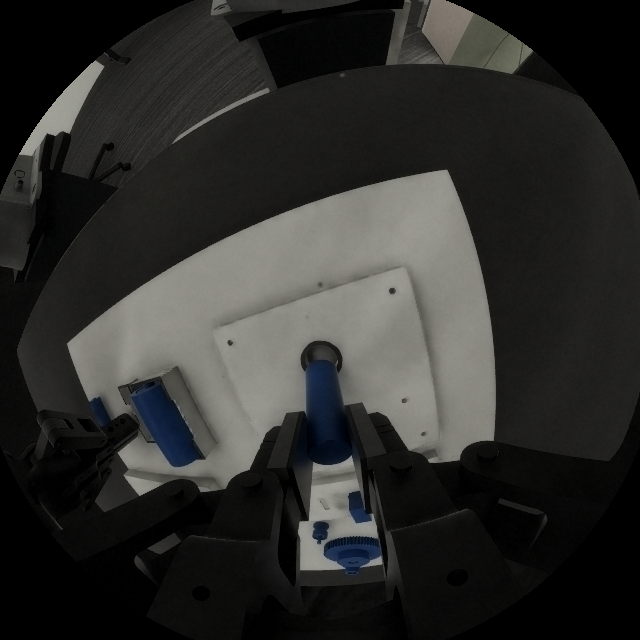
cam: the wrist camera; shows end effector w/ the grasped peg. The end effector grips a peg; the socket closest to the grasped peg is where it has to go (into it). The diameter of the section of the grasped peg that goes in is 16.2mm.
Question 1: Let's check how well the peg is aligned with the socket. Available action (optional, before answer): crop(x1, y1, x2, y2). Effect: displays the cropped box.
crop(230, 320, 400, 490)
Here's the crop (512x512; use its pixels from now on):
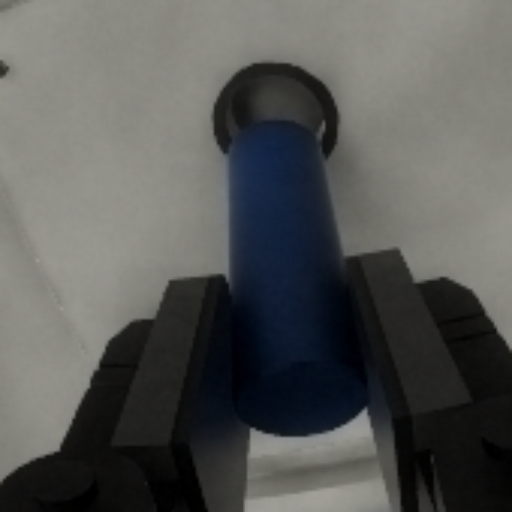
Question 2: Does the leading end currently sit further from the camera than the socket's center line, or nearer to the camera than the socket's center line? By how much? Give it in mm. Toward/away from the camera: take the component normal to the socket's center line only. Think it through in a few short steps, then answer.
Leading end at (274, 157), socket at (274, 123)
Gap along the axis ≈ 4.3 mm
Pushed straight in, it lands at (276, 147)
Its miss has a component of 23.7 px further from the camera
Scale that way ≈ 5.34 px/mm
Offset = 23.7 / 5.34 = 4.4 mm
So: further, 4.4 mm
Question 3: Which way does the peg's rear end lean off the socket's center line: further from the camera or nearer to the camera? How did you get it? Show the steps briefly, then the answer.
Leading end at (274, 157)
30 mm back along its center line: (289, 287)
If it were straight, that would be at (255, 246)
The difference has a component of 37.1 px further from the camera
At about 6.27 px/mm, that's 37.1 / 6.27 = 5.9 mm
Its rear end leans asin(5.9 / 30) = 11° that way, so its leading end points nearer to the camera
So: further
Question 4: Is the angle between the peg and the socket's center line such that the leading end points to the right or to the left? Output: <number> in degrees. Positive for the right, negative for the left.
-11
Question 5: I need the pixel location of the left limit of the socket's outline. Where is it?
(225, 111)
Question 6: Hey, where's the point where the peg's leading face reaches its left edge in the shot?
(227, 152)
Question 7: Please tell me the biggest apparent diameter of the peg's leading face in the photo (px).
96 px
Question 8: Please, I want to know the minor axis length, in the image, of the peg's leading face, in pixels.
76 px
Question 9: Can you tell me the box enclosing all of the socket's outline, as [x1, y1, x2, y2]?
[225, 75, 324, 168]
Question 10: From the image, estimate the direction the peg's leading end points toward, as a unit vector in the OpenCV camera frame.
[-0.06, -0.41, 0.91]
